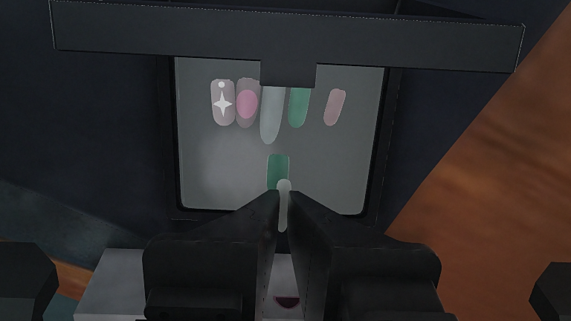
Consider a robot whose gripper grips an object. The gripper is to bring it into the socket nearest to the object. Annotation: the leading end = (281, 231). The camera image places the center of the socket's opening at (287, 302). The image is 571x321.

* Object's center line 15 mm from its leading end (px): (283, 196)
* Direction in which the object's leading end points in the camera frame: [-0.05, 0.98, 0.20]
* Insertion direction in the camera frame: [-0.06, 0.89, 0.46]
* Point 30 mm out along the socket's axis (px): (292, 246)
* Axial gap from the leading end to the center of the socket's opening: 33.1 mm
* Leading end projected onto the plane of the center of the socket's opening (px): (277, 294)
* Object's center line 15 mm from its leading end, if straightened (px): (283, 200)

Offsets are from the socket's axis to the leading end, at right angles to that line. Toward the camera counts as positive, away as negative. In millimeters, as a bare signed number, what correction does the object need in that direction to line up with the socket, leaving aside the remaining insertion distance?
4.7

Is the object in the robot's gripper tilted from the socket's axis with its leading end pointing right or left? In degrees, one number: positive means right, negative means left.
0.8

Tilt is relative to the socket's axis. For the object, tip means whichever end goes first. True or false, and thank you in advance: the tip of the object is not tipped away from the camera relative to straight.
True

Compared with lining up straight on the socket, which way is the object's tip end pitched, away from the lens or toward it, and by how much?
Toward the lens, 15.7°
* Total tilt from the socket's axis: 15.7°
